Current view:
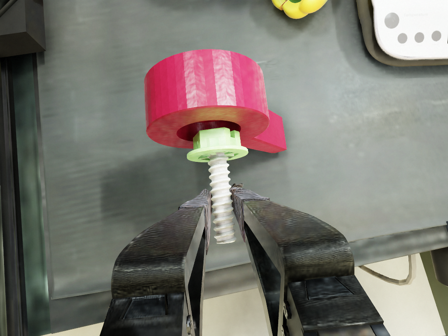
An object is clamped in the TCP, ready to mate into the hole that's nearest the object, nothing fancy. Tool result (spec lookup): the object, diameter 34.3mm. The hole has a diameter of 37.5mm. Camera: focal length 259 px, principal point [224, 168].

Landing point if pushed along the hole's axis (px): [215, 129]
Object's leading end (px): [215, 134]
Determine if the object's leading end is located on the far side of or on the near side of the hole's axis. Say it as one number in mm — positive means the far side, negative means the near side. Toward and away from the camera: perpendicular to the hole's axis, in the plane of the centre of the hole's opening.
-3
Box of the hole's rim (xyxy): [176, 120, 240, 141]
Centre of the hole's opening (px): [209, 132]
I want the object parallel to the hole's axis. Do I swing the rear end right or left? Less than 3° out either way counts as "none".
none
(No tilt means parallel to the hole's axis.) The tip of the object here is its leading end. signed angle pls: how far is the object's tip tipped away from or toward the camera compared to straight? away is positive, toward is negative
-2°
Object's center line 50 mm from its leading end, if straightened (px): [224, 223]
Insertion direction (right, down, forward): [-0.10, -0.98, 0.18]
